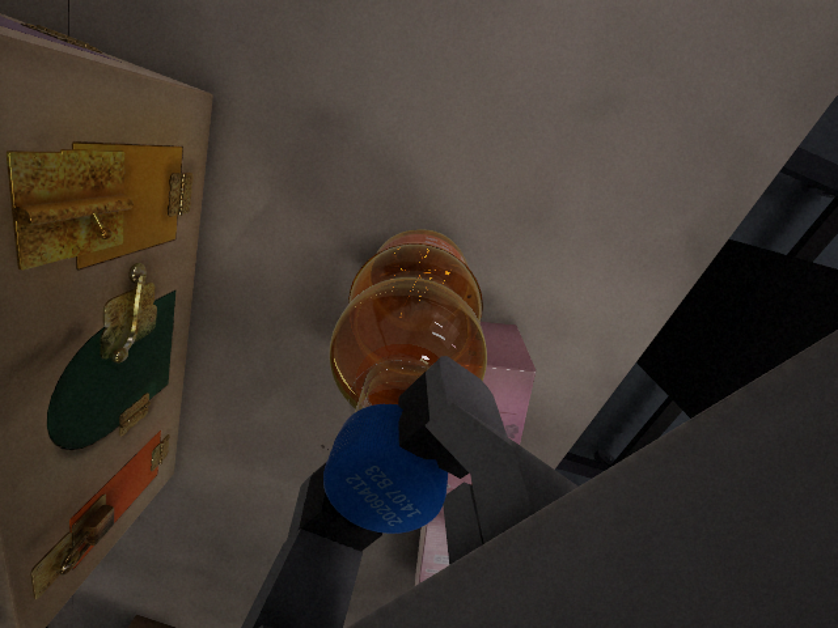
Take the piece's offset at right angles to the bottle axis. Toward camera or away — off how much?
2 mm toward the camera.
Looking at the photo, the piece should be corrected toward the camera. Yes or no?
No
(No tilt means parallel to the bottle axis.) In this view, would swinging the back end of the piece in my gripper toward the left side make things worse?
Yes
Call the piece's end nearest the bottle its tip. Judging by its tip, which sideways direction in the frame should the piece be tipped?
Left
